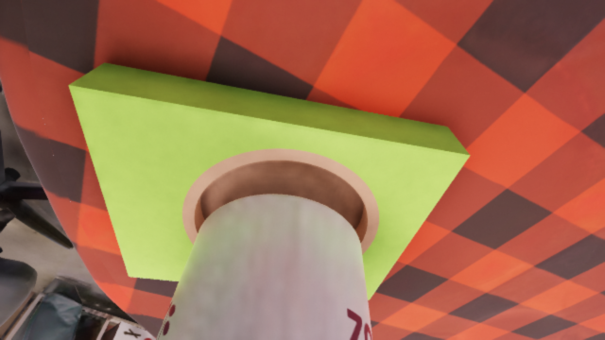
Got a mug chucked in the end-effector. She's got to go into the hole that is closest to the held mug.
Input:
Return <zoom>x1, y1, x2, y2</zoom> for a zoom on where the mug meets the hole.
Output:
<zoom>110, 40, 410, 340</zoom>
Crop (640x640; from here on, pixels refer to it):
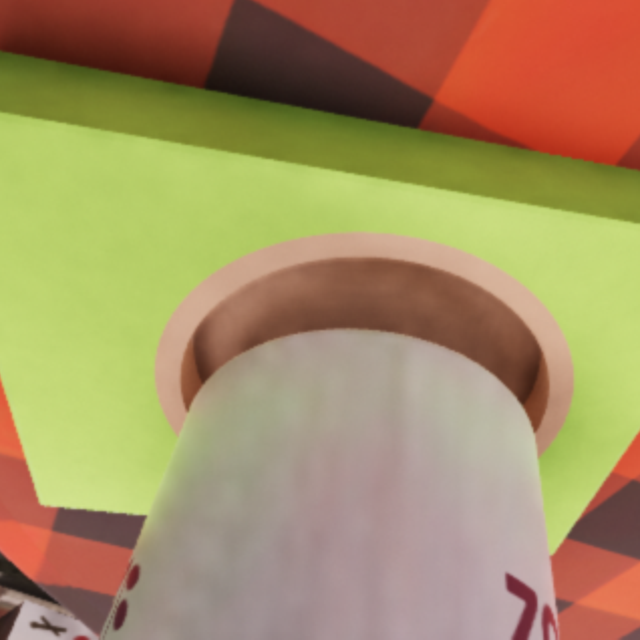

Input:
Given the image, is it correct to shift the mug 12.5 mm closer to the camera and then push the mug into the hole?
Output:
Not yet. Tilt the mug's rear end 2° right, pivoting on its leading end. Then make that move, and slide it straight in.

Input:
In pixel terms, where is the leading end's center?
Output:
(362, 446)

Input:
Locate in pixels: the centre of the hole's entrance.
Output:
(366, 405)

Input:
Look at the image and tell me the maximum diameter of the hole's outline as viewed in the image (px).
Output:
369

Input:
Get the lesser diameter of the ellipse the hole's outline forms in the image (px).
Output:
248

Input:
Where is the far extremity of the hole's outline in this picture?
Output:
(359, 506)

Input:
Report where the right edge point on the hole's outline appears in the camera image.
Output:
(548, 414)

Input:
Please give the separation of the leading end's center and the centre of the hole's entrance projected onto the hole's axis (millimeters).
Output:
2.1

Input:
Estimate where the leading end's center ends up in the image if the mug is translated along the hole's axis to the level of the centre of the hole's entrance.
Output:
(363, 438)
